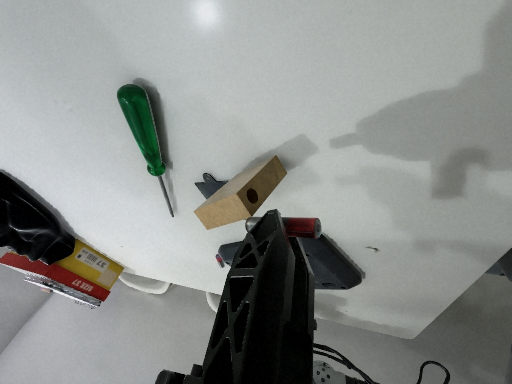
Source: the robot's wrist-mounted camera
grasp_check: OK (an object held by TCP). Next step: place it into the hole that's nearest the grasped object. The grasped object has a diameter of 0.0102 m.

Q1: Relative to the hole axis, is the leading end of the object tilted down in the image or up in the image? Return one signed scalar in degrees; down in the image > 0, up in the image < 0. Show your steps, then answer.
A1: Leading end at [249, 224]
30 mm back along its center line: [293, 226]
If it were straight, that would be at [289, 214]
The difference has a component of 13.3 px down in the image
At about 1.93 px/mm, that's 13.3 / 1.93 = 6.9 mm
Its tail end leans asin(6.9 / 30) = 13° that way, so its leading end points up in the image
Final answer: -13

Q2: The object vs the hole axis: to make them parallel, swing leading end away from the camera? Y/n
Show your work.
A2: Leading end at [249, 224]
30 mm back along its center line: [293, 226]
If it were straight, that would be at [289, 214]
The difference has a component of 1.5 px away from the camera
At about 1.09 px/mm, that's 1.5 / 1.09 = 1.4 mm
Its tail end leans asin(1.4 / 30) = 3° that way, so its leading end points toward the camera
Final answer: Yes

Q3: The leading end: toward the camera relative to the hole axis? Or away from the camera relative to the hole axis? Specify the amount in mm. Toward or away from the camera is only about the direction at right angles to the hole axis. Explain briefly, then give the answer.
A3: Leading end at [249, 224], hole at [252, 195]
Gap along the axis ≈ 4.1 mm
Pushed straight in, it lands at [245, 226]
Its miss has a component of 16.0 px toward the camera
Scale that way ≈ 1.07 px/mm
Offset = 16.0 / 1.07 = 15.0 mm
Final answer: 15.0 mm toward

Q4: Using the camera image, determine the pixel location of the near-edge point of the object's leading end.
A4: [244, 227]

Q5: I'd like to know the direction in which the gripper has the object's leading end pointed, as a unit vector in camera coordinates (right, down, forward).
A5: [-0.79, 0.06, 0.61]

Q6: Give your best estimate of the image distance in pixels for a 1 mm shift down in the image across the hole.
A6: 1.5
